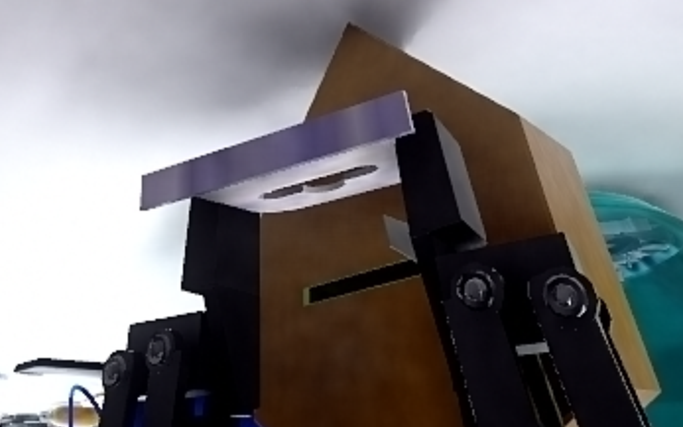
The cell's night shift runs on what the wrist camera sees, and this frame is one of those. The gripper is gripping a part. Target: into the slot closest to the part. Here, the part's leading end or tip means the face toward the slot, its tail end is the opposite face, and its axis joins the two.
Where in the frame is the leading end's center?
x=346, y=193

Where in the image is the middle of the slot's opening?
x=375, y=277

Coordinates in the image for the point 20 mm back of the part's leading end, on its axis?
x=299, y=172

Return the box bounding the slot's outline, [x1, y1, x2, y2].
[309, 246, 458, 303]

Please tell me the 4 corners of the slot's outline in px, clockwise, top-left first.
x=309, y=288, x=454, y=246, x=458, y=264, x=309, y=303

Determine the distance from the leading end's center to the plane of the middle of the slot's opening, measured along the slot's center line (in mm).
18 mm

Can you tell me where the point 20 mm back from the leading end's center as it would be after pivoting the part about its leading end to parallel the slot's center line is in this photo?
x=277, y=166

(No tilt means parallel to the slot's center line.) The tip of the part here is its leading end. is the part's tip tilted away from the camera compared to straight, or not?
yes

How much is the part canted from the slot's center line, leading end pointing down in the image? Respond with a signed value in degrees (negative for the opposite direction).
0

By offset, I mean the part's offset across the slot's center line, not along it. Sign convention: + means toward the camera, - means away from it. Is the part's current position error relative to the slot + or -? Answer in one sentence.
The error is +.

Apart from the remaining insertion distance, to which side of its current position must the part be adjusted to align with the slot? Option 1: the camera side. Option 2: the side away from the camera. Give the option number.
2
